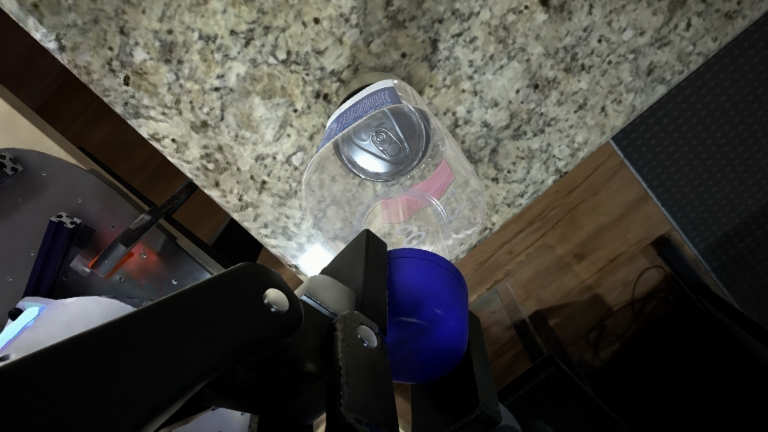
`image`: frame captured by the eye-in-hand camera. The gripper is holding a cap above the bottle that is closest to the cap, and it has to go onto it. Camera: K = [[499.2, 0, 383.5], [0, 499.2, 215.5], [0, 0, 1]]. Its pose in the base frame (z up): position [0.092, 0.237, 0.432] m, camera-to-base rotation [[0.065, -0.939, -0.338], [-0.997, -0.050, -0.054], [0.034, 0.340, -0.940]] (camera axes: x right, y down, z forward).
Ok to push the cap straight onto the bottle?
Not yet. Tilt the cap's tail end 10.4° right and 11.7° towards the camera, pivoting on its leading end. Shift the cap 4.0 mm towards the camera. Then slide it straight on.
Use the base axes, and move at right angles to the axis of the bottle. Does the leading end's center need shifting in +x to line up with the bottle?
yes
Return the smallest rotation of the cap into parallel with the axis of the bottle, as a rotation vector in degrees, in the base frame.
[7, 14, 0]
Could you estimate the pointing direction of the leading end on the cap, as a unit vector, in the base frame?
[0.24, -0.13, -0.96]
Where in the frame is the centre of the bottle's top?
(405, 260)
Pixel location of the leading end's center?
(410, 292)
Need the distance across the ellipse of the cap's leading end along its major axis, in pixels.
113
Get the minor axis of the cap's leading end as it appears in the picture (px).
85
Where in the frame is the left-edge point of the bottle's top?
(362, 268)
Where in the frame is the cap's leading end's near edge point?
(400, 247)
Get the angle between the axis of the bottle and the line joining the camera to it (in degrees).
25.4
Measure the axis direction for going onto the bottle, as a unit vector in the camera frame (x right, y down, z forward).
[-0.03, -0.34, 0.94]
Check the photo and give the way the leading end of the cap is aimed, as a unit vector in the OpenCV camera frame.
[0.11, -0.54, 0.83]
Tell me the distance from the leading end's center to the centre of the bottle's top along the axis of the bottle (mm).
11.9
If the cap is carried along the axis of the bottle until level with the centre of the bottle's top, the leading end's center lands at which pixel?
(407, 273)
